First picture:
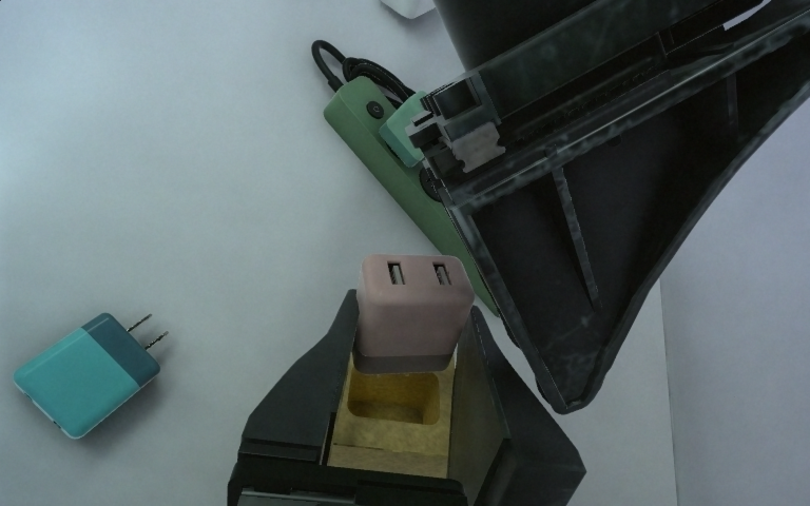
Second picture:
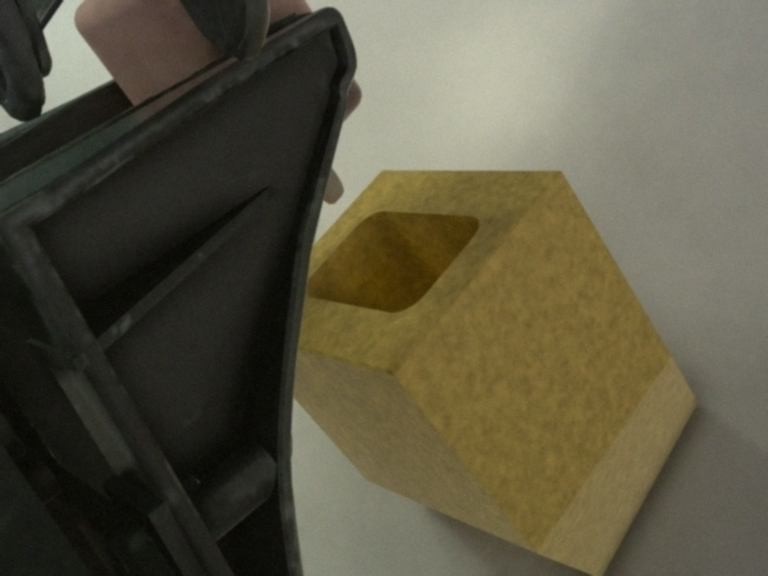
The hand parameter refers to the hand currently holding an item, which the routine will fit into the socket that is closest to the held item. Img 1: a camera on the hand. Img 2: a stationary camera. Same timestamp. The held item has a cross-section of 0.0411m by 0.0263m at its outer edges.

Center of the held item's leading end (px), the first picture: (392, 373)
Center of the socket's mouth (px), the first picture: (394, 392)
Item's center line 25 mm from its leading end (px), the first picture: (402, 336)
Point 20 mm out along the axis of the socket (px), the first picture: (402, 368)
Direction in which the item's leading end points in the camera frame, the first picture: [-0.19, 0.77, 0.61]
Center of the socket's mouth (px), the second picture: (387, 257)
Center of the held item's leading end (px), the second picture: (318, 202)
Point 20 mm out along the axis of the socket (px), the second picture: (338, 192)
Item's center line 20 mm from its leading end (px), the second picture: (268, 129)
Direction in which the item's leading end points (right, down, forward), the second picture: [0.51, 0.74, 0.45]
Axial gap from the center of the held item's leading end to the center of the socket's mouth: 19.8 mm
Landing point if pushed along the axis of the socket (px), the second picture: (366, 265)
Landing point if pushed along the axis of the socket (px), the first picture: (384, 396)
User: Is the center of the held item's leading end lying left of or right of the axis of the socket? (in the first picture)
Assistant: Left
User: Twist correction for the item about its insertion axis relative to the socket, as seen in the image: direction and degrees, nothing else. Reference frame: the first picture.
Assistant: clockwise 11°
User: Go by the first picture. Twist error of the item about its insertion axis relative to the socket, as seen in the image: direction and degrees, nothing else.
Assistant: counterclockwise 11°
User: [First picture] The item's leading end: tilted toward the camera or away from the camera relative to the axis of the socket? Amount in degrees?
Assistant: 3 degrees toward
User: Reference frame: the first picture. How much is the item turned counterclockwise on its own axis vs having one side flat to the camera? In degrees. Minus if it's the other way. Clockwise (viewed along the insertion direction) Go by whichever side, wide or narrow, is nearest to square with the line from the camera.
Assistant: 22
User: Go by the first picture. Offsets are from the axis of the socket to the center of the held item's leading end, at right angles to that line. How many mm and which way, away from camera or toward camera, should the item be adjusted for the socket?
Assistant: 4.0 mm away from the camera.
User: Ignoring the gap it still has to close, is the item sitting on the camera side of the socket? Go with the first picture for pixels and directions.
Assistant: Yes
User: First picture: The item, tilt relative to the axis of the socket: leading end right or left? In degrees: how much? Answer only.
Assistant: 1 degree right
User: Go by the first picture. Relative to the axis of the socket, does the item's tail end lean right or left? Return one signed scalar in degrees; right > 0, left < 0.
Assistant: -1
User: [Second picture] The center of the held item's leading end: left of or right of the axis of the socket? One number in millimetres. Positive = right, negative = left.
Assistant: -4.8
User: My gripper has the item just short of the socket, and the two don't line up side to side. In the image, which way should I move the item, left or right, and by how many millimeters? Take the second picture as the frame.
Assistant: Right, 4.8 mm
